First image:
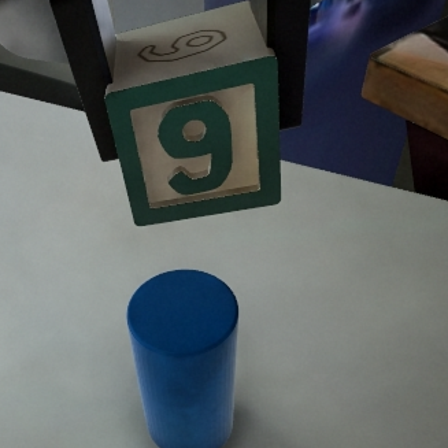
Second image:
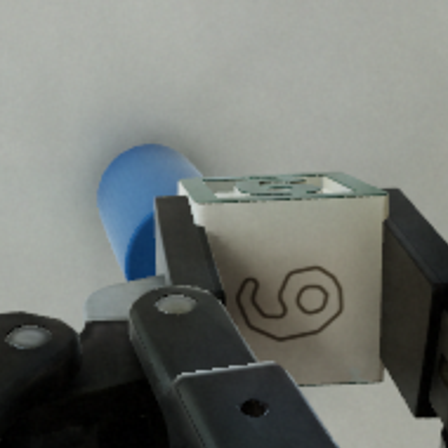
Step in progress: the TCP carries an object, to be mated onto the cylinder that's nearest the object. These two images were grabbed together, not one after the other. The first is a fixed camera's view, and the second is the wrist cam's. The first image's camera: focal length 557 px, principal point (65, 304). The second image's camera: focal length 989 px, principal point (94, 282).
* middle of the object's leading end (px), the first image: (201, 177)
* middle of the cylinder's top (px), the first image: (181, 308)
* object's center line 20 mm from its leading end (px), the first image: (190, 93)
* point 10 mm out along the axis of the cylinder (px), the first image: (179, 283)
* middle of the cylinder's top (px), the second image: (190, 262)
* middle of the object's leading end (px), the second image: (259, 256)
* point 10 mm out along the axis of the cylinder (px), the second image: (199, 277)
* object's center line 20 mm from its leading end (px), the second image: (280, 280)
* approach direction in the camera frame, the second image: [-0.11, -0.33, 0.94]
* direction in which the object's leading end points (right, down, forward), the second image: [-0.01, -0.23, 0.97]
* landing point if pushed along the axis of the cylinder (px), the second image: (219, 209)
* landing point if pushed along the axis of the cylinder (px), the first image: (202, 273)

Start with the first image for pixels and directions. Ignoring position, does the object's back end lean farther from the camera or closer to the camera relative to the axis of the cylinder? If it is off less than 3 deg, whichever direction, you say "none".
farther

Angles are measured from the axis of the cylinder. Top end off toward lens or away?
away

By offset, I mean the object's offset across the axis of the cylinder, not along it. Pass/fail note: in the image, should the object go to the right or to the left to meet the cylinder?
To the left

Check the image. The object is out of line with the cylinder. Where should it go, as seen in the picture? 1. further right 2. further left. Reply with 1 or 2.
2

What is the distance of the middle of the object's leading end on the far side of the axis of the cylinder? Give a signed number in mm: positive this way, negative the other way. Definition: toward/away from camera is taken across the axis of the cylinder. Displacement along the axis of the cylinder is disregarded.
12

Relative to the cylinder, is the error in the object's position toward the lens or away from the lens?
Away from the lens
